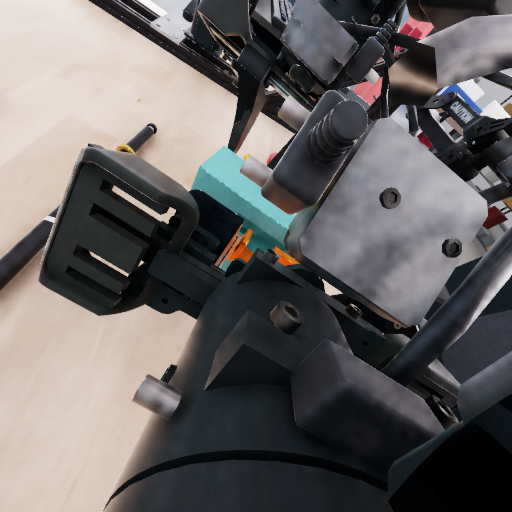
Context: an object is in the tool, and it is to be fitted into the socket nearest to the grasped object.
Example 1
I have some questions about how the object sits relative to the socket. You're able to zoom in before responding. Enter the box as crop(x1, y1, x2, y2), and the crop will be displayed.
crop(210, 160, 380, 330)
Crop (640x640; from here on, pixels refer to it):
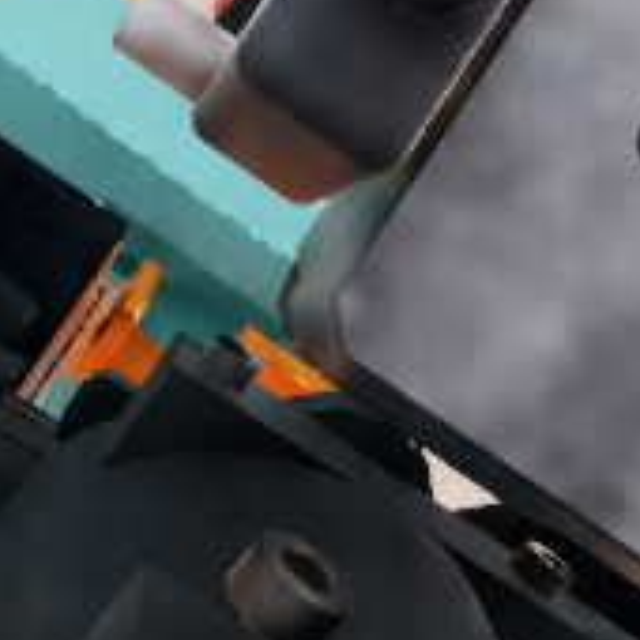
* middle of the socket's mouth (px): (178, 309)
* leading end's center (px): (218, 353)
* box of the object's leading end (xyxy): [98, 256, 339, 424]
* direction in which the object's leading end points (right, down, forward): [0.32, -0.67, 0.67]
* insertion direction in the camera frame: [0.32, -0.67, 0.67]
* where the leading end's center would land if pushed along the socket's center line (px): (222, 344)
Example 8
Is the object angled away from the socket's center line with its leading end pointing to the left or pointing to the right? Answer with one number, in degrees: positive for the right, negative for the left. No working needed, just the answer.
0
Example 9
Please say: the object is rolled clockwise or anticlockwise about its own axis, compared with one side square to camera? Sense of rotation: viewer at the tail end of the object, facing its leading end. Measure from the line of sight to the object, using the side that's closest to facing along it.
clockwise
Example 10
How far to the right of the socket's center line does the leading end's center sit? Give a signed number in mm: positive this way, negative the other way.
12.2
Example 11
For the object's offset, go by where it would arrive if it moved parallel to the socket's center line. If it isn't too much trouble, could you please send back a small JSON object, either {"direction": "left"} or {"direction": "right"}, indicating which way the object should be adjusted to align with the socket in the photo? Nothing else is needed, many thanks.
{"direction": "left"}
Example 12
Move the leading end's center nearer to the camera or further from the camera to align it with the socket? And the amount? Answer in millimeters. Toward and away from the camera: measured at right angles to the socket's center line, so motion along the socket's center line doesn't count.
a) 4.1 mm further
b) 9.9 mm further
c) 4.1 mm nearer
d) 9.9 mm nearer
c
